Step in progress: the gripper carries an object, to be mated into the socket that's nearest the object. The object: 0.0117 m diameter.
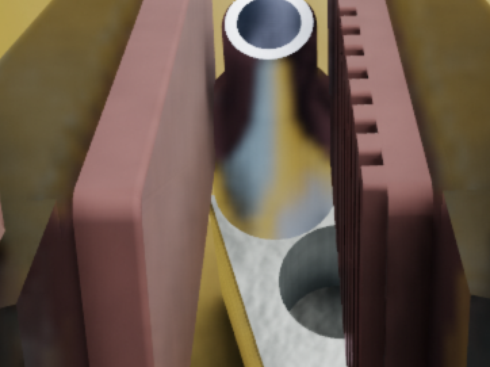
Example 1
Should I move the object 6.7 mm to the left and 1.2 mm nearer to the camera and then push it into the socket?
Not yet. That move goes the wrong way. Move the object 6.7 mm to the right and 1.2 mm nearer to the camera. Then push it straight in.

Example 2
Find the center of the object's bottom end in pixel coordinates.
(275, 187)

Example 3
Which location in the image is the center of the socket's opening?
(342, 280)

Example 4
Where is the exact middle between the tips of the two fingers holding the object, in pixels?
(270, 41)

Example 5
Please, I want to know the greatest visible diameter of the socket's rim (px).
128 px

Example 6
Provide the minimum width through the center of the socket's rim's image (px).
114 px

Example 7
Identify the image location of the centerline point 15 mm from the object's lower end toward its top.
(272, 97)

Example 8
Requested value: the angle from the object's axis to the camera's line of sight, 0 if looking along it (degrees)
30 degrees

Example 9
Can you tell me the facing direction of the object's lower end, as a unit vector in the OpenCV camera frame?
[0.04, 0.41, 0.91]

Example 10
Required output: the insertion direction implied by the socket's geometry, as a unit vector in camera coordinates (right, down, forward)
[0.05, 0.42, 0.90]

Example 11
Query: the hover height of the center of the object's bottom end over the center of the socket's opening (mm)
17.4 mm

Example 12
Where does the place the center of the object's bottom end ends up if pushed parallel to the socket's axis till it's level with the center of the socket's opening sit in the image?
(280, 270)
